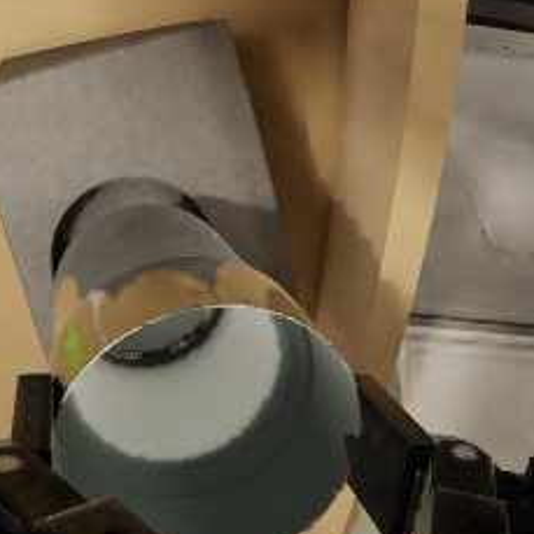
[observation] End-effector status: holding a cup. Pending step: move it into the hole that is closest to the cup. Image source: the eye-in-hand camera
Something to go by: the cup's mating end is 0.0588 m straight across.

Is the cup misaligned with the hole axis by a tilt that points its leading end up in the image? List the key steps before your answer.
Leading end at (143, 286)
50 mm back along its center line: (170, 354)
If it were straight, that would be at (151, 330)
The difference has a component of 24.4 px down in the image
At about 3.67 px/mm, that's 24.4 / 3.67 = 6.6 mm
Its rear end leans asin(6.6 / 50) = 8° that way, so its leading end points up in the image
Answer: yes

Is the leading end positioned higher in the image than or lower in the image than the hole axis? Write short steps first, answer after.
Leading end at (143, 286), hole at (134, 261)
Gap along the axis ≈ 23.4 mm
Pushed straight in, it lands at (140, 271)
Its miss has a component of 9.3 px down in the image
Scale that way ≈ 2.77 px/mm
Offset = 9.3 / 2.77 = 3.4 mm
Answer: lower

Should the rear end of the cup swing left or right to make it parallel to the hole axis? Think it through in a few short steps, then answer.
Leading end at (143, 286)
50 mm back along its center line: (170, 354)
If it were straight, that would be at (151, 330)
The difference has a component of 20.7 px right
At about 3.82 px/mm, that's 20.7 / 3.82 = 5.4 mm
Its rear end leans asin(5.4 / 50) = 6° that way, so its leading end points left
Answer: left

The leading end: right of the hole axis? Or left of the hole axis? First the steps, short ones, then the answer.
Leading end at (143, 286), hole at (134, 261)
Gap along the axis ≈ 23.4 mm
Pushed straight in, it lands at (140, 271)
Its miss has a component of 5.7 px right
Scale that way ≈ 2.83 px/mm
Offset = 5.7 / 2.83 = 2.0 mm
Answer: right

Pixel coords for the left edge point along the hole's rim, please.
(49, 259)

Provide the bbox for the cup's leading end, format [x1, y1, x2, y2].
[63, 208, 220, 357]

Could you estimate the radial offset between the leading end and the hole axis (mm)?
3.9
